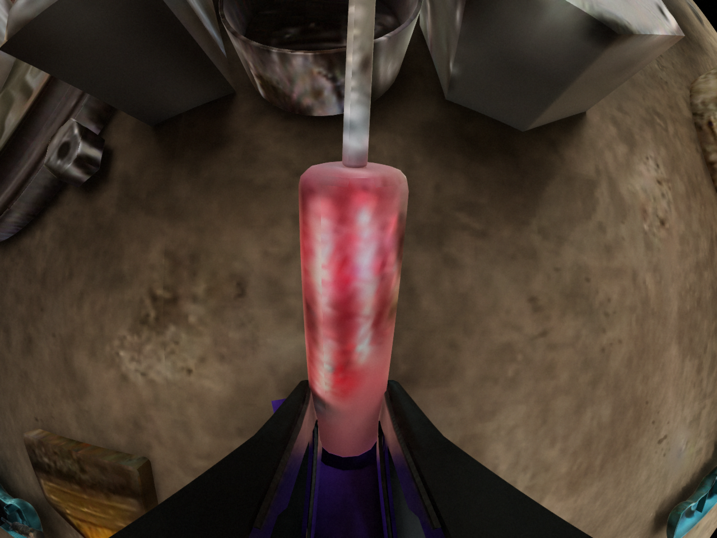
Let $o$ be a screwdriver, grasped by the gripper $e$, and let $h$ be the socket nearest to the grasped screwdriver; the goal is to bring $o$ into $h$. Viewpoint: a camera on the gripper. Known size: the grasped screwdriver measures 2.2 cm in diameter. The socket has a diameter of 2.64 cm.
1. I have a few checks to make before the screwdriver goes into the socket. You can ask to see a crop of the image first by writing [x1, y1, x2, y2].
[180, 150, 530, 500]
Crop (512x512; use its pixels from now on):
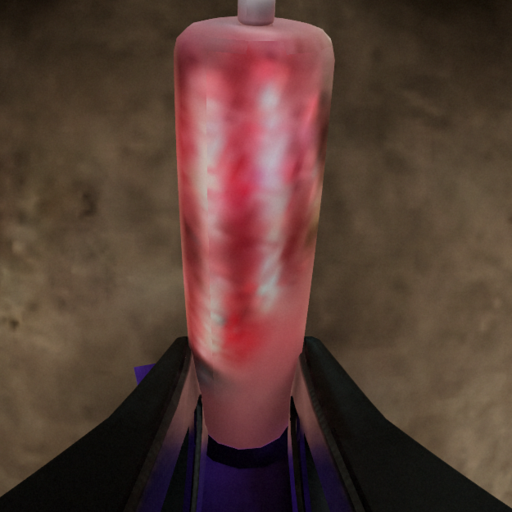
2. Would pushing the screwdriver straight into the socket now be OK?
Yes. It's lined up and straight, so slide it straight in.
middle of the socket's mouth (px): (245, 421)
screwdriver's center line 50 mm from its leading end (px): (249, 235)
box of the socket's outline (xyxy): [188, 379, 302, 468]
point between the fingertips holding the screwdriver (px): (243, 363)
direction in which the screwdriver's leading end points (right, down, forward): [-0.04, 0.89, 0.46]
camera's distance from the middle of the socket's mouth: 11.7 cm
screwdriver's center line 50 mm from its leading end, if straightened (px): (254, 233)
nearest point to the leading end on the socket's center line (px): (245, 415)
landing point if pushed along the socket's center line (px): (243, 420)
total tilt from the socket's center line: 1°
